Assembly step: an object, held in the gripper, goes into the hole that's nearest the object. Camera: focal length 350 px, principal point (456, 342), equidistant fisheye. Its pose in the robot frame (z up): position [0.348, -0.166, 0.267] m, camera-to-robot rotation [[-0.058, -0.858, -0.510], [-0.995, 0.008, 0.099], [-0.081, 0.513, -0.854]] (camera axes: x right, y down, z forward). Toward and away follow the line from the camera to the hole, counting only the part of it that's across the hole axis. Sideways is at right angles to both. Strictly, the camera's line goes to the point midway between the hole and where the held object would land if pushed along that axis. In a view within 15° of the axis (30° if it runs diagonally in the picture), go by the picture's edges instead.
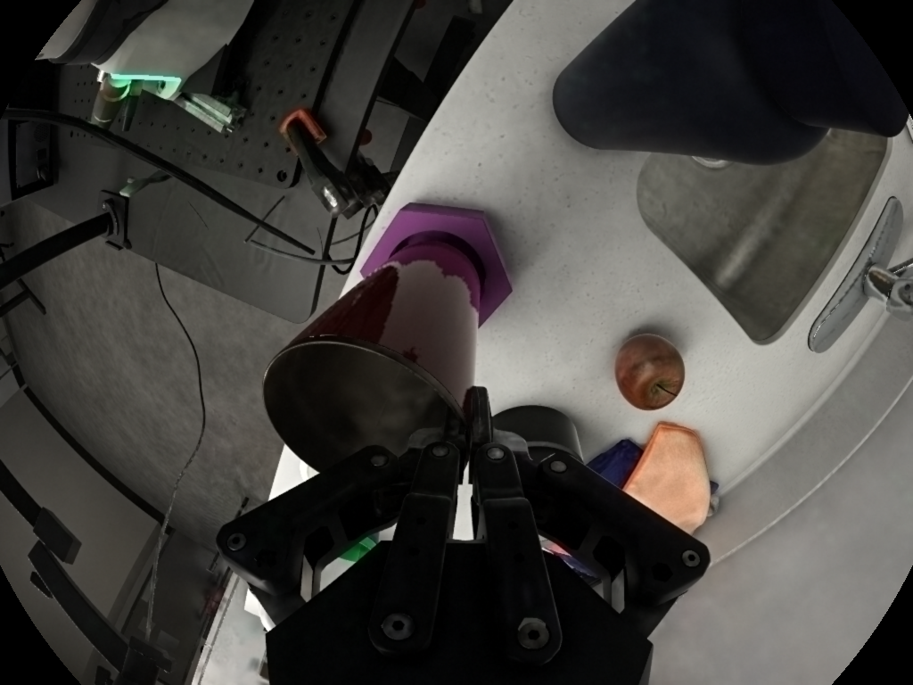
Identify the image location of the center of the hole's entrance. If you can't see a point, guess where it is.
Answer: (434, 280)

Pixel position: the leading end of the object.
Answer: (431, 286)

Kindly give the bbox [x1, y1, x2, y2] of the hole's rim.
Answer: [384, 230, 485, 325]

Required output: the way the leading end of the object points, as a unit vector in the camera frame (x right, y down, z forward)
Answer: [0.15, -0.54, 0.83]

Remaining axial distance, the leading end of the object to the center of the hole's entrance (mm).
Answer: 4.1 mm

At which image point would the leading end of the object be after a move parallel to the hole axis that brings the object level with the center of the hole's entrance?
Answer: (432, 284)

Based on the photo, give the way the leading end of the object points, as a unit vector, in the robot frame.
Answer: [0.03, -0.07, -1.00]

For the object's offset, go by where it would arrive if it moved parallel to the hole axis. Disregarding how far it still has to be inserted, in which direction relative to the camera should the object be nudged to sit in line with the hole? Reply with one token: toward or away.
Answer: toward

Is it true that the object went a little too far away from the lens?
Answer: Yes

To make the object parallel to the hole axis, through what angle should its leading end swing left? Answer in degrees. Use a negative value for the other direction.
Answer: 3

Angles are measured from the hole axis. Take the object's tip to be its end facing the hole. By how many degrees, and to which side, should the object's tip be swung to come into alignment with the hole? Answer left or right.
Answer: 3 degrees, left

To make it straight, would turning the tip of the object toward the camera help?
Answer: No

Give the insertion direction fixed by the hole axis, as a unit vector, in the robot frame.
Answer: [0.00, 0.00, -1.00]

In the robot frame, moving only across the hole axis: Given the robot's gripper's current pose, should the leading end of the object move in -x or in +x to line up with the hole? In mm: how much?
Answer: 3.0 mm +x
